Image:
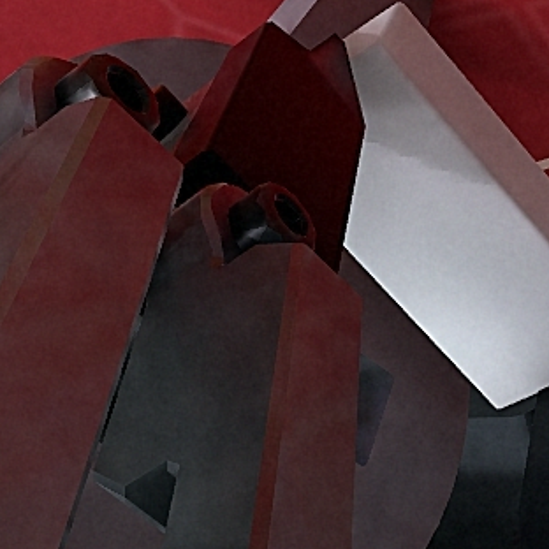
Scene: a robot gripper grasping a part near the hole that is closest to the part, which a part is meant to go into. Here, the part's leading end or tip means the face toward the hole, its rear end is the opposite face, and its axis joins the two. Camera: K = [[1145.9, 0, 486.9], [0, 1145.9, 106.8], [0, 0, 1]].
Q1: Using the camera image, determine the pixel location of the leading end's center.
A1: [385, 253]
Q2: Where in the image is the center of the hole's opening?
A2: [241, 329]
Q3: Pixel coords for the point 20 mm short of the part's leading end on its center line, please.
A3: [508, 187]
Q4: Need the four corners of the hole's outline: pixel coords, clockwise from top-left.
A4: [107, 177], [395, 377], [365, 468], [52, 269]
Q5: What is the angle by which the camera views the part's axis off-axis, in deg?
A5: 56 degrees
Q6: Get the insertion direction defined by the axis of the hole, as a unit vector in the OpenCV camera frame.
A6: [-0.69, 0.33, 0.65]
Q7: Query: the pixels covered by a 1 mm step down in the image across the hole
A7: 7.2
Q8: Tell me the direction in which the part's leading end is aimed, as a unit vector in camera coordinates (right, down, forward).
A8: [-0.77, 0.46, 0.44]
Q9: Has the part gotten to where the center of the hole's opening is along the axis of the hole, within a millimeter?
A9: no
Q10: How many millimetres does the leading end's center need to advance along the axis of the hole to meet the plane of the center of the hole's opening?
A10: 27.9 mm
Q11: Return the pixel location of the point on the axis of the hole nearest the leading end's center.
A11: [365, 283]
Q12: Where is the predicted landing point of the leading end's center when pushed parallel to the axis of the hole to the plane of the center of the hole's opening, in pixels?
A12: [261, 302]
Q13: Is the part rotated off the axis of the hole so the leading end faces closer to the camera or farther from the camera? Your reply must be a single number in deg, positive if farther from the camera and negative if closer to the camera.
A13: -13
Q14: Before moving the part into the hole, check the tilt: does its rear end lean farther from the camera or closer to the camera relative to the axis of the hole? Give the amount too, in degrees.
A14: farther, 13 degrees
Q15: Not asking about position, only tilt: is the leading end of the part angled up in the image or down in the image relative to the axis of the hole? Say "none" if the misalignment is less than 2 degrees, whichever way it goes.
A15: down
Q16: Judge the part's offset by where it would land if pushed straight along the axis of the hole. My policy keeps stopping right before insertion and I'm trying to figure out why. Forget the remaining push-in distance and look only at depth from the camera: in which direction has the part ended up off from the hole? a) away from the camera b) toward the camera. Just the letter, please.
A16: a
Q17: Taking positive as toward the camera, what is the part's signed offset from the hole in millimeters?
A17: -4.6 mm
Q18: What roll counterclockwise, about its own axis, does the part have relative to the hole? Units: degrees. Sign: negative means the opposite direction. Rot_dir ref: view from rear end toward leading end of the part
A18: -11
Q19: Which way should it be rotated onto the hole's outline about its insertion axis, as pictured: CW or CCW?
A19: CCW
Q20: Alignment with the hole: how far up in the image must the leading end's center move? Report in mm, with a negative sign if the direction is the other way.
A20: -2.5
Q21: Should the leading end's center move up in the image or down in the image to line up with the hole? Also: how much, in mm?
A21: down, 2.5 mm
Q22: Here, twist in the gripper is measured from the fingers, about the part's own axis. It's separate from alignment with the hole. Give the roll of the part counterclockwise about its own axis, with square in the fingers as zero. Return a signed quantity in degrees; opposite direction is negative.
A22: 0
